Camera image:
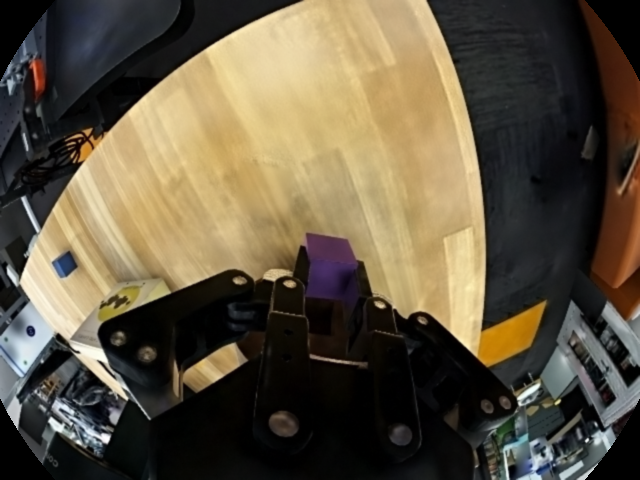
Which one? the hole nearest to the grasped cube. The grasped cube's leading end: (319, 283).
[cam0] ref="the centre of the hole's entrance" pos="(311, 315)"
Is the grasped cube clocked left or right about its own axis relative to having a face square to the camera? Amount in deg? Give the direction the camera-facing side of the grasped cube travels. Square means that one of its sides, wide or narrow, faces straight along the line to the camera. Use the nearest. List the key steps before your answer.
Across its leading end, its midline runs from (297, 281) to (339, 285)
Square to the camera, that would run from (298, 276) to (339, 290)
So it's rolled about 19° right
=> Right, 19°
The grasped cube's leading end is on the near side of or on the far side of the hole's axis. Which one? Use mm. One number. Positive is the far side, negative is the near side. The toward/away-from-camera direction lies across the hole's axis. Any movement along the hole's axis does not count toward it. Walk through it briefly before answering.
Leading end at (319, 283), hole at (311, 315)
Gap along the axis ≈ 14.0 mm
Pushed straight in, it lands at (316, 300)
Its miss has a component of 15.1 px to the far side
Scale that way ≈ 1.15 px/mm
Offset = 15.1 / 1.15 = 13.1 mm
=> +13.1
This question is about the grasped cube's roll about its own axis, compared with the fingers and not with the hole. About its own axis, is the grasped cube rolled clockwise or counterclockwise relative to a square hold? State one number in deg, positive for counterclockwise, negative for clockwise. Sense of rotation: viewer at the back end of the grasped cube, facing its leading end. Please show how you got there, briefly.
Across its leading end, its midline runs from (297, 281) to (339, 285)
Square in the fingers, that would run from (298, 278) to (340, 288)
So it's rolled about 11° counterclockwise
=> +11
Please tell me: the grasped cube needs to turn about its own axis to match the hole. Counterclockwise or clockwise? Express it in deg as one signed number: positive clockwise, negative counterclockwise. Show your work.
Across its leading end, its midline runs from (297, 281) to (339, 285)
Matched to the hole, that would run from (298, 278) to (340, 288)
So it's rolled about 10° counterclockwise
=> +10
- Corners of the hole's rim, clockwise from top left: (290, 296), (334, 302), (335, 335), (284, 329)
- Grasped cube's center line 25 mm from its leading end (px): (330, 248)
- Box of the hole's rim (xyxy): [284, 296, 335, 335]
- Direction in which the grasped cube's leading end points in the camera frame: [-0.25, 0.84, 0.48]
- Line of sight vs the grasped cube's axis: 51°
